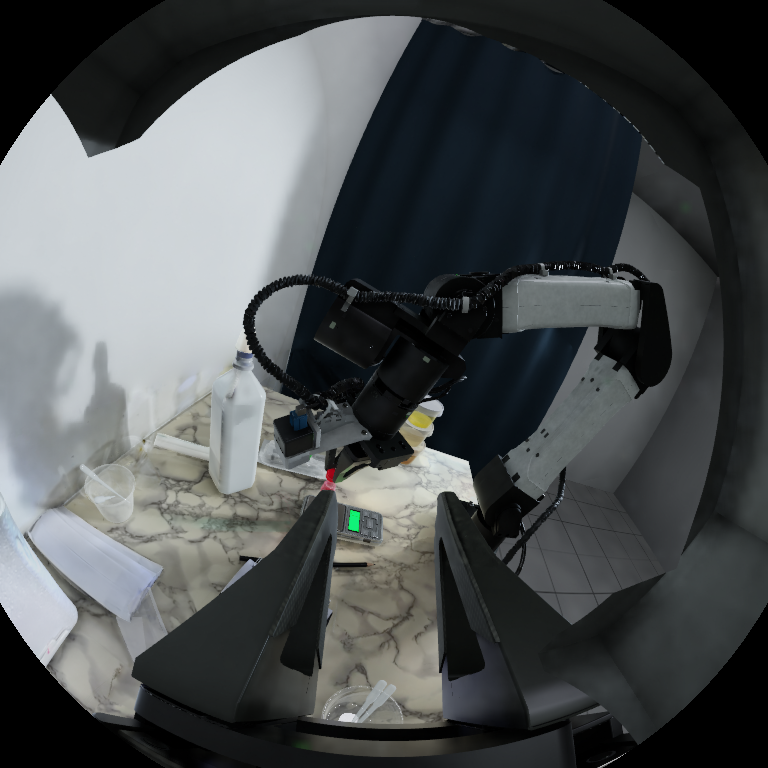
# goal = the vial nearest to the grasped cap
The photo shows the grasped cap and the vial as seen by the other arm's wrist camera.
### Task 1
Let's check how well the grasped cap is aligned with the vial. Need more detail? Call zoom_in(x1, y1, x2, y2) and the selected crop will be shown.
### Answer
zoom_in(280, 430, 380, 530)
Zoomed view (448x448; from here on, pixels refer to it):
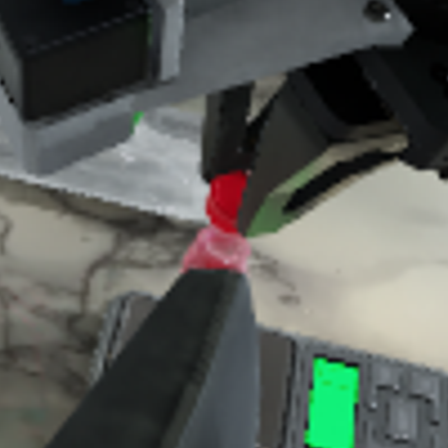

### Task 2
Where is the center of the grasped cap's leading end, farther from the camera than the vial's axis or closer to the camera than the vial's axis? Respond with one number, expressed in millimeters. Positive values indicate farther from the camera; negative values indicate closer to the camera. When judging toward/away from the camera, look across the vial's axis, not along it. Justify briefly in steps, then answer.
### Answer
Bottom at (229, 212), vial at (223, 242)
Gap along the axis ≈ 3.7 mm
Pushed straight on, it lands at (226, 221)
Its miss has a component of 20.8 px farther from the camera
Scale that way ≈ 2.27 px/mm
Offset = 20.8 / 2.27 = 9.2 mm
Answer: 9.2

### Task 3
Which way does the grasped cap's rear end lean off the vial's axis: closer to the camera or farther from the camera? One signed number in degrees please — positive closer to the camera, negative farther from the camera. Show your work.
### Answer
If it were straight, the grasped cap would be seen about 49° from end-on
It's seen about 41° from end-on
Its rear end leans 49 - 41 = 8° closer to the camera, so its bottom points farther from the camera
Answer: 8
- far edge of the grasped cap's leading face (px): (237, 193)
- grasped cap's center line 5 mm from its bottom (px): (235, 203)
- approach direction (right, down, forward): [-0.33, 0.87, 0.36]
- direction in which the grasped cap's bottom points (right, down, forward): [-0.46, 0.75, 0.48]
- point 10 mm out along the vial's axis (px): (232, 217)
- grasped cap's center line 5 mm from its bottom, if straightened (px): (233, 200)
